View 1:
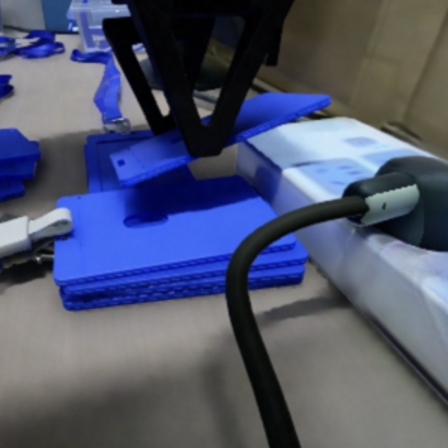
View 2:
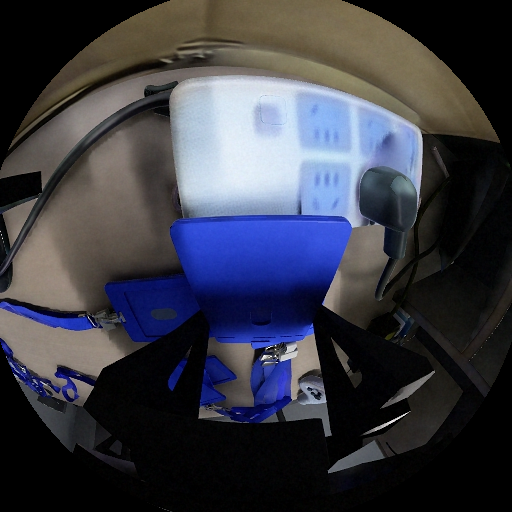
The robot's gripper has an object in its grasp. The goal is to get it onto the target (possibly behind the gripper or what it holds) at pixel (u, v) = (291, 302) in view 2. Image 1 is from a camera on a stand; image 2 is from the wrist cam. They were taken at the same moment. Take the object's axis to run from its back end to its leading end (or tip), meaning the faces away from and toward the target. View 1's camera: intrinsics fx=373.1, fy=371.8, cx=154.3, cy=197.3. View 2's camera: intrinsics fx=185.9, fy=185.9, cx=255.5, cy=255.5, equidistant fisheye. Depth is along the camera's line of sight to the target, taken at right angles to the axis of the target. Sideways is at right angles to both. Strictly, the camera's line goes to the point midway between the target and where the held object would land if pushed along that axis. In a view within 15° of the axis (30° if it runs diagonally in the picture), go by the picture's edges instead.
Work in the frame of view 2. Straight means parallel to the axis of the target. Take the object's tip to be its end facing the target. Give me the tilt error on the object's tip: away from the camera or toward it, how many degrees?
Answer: Toward the camera, 9°
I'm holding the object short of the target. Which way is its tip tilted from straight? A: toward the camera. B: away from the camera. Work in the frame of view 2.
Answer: A
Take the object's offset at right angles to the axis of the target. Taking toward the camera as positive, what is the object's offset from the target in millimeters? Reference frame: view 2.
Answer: 43.1 mm
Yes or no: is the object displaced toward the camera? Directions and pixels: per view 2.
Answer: Yes
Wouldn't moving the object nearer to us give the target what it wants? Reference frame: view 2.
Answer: No
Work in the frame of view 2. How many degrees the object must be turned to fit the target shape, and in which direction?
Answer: 2° clockwise
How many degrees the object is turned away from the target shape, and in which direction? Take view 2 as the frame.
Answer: 2° counterclockwise
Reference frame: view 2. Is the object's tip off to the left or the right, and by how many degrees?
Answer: The right, 18°
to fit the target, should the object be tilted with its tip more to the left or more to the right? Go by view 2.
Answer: left
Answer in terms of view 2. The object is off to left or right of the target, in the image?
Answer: Left
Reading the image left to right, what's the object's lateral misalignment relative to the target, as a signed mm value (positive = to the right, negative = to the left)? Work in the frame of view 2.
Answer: -17.4 mm
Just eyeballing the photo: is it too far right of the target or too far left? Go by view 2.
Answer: It's too far left.
